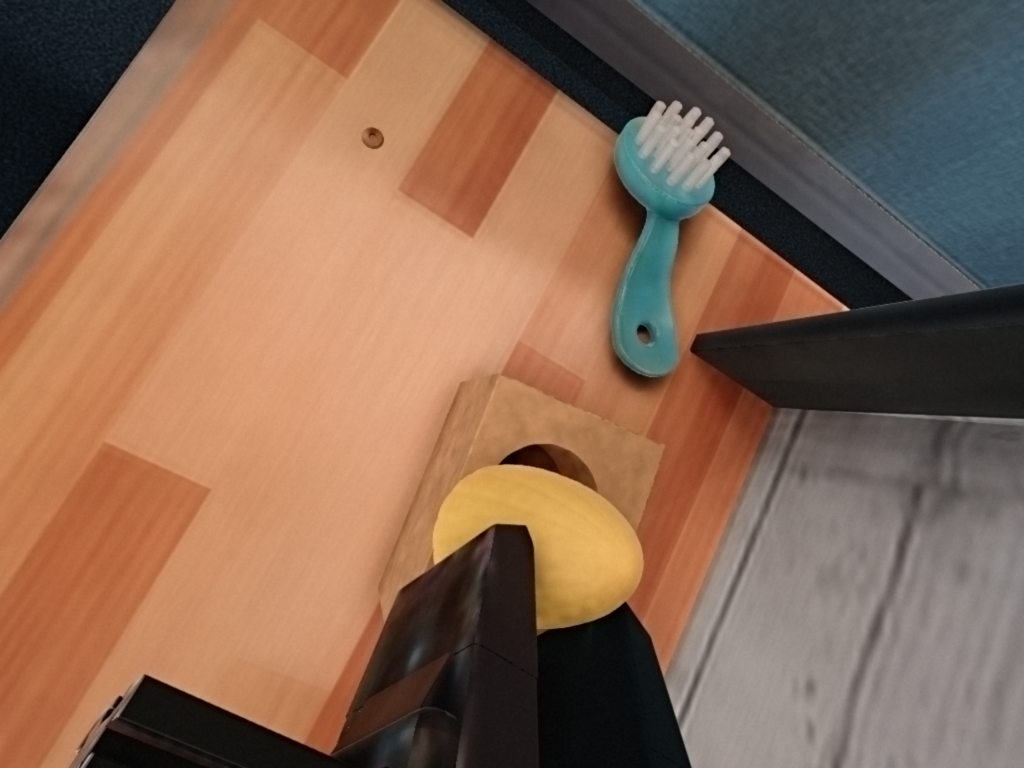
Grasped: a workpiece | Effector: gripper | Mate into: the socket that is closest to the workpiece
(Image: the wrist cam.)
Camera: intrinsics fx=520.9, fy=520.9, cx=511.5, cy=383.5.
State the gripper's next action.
Tilt the workpiece's back end 12° to the left and 7° toward the bottom of the picture, pivoting on its leading end. Move the workpiece 16.2 mm to the right and 3.1 mm toward the top of the picture. Then push it straight in.
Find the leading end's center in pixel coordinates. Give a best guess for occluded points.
(500, 538)
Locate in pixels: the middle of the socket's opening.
(542, 507)
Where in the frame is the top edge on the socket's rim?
(541, 443)
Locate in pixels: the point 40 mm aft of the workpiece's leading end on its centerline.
(620, 562)
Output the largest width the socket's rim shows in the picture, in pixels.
129 px
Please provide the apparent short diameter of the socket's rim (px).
117 px
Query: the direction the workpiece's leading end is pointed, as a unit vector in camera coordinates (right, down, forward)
[-0.49, 0.16, 0.86]
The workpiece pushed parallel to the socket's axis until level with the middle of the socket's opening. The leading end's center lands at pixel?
(482, 523)
